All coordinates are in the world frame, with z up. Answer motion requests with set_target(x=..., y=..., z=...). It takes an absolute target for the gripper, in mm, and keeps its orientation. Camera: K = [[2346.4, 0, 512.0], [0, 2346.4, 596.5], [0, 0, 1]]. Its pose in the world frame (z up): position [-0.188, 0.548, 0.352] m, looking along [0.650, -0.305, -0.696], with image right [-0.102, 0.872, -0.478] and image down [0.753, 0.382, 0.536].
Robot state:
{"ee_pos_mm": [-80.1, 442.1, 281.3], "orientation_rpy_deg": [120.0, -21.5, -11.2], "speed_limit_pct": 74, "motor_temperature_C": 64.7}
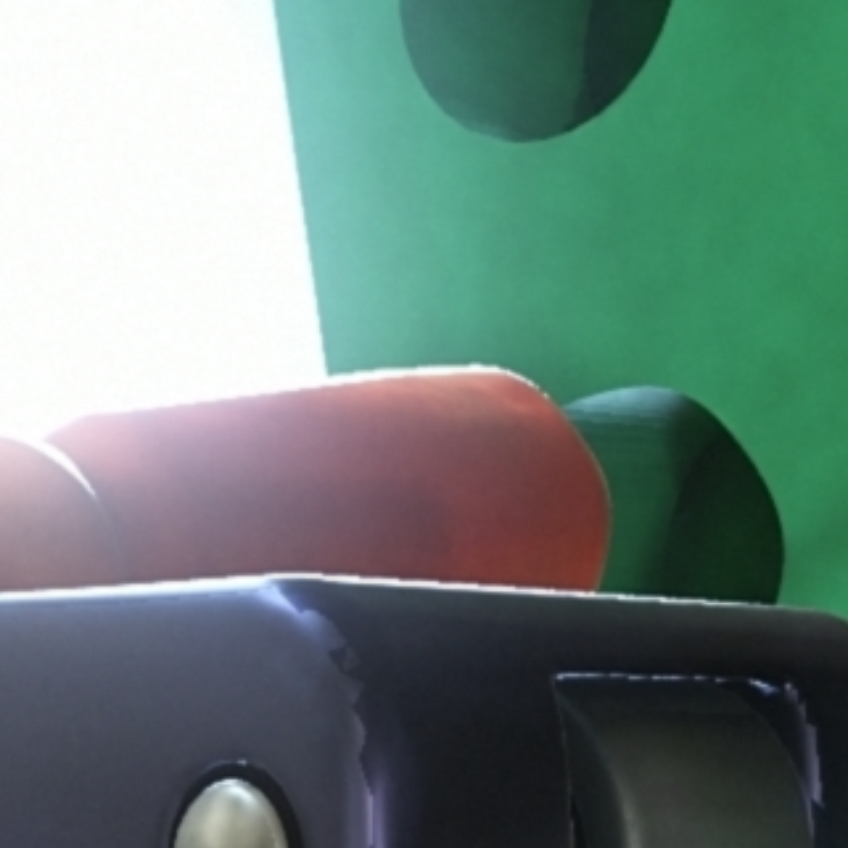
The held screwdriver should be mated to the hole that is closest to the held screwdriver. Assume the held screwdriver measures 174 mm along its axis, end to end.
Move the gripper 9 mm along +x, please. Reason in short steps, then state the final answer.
Now at [-80.1, 442.1, 281.3]
Move by [9.0, 0.0, 0.0]
x: -80.1 + 9.0 = -71.1
y: 442.1 + 0.0 = 442.1
z: 281.3 + 0.0 = 281.3
Answer: set_target(x=-71.1, y=442.1, z=281.3)
